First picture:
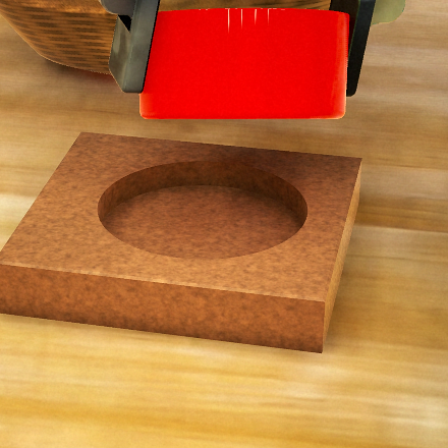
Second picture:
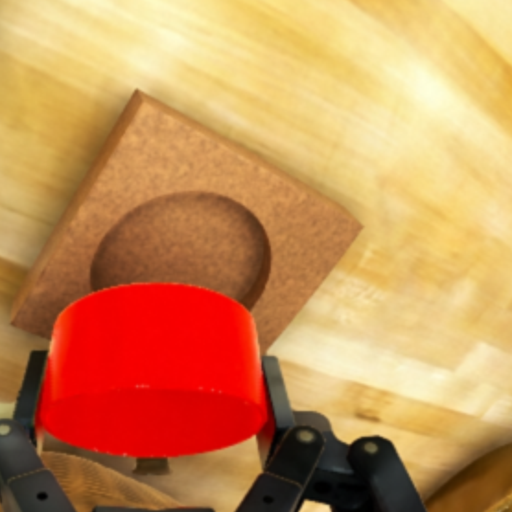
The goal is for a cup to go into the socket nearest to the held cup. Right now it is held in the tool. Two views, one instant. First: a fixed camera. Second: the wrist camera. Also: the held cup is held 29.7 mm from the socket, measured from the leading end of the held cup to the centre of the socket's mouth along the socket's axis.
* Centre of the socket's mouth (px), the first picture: (202, 207)
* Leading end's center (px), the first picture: (241, 119)
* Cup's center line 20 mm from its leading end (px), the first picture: (242, 60)
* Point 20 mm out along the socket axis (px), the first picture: (202, 155)
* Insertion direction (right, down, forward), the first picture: [0.02, 0.87, 0.49]
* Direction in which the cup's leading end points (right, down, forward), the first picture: [0.00, 1.00, 0.09]
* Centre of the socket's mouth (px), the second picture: (182, 275)
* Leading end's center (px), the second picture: (154, 334)
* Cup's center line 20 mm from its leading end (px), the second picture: (154, 386)
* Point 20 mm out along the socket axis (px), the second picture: (193, 305)
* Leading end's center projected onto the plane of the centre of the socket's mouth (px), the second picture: (143, 287)
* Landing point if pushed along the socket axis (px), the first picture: (239, 195)
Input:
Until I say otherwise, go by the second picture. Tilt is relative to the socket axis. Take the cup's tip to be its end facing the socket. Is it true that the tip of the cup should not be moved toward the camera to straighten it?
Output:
Yes
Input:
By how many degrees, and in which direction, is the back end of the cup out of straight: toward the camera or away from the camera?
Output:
21°, away from the camera
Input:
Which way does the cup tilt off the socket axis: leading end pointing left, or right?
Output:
Right
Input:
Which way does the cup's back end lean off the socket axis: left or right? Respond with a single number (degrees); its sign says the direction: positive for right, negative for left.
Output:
-13
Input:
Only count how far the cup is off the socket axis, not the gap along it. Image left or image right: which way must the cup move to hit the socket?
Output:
Image right
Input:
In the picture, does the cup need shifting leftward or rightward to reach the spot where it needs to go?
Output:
It needs shifting rightward.
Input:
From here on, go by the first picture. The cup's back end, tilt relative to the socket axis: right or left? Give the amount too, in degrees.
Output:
1° left
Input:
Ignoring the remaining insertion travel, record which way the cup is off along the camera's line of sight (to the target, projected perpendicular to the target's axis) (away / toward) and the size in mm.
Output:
Away, 9.1 mm
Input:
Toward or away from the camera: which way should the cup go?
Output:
Toward the camera
